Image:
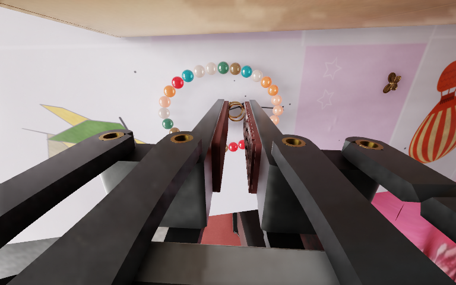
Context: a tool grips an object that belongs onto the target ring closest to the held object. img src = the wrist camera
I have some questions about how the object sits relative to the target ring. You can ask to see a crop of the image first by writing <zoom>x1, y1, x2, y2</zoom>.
<zoom>180, 70, 280, 170</zoom>
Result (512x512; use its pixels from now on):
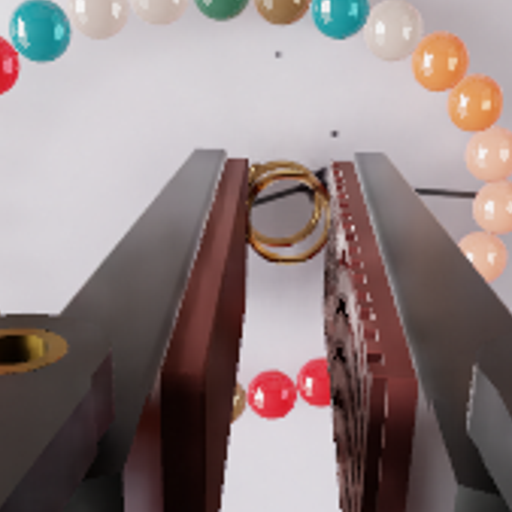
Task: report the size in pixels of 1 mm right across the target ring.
6.9
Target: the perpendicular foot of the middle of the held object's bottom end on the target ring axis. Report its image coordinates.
(288, 216)
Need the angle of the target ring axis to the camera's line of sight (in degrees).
17 degrees
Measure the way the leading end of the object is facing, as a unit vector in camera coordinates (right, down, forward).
[0.04, -0.23, 0.97]
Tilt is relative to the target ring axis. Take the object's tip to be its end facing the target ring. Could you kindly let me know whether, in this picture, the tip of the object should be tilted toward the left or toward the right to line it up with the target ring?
The tip should be tilted toward the left.
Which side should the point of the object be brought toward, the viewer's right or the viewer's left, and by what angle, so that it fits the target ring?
The viewer's left, 10°
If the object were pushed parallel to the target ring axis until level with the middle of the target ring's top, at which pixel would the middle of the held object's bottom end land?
(281, 204)
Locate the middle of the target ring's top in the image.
(280, 203)
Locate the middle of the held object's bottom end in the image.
(290, 216)
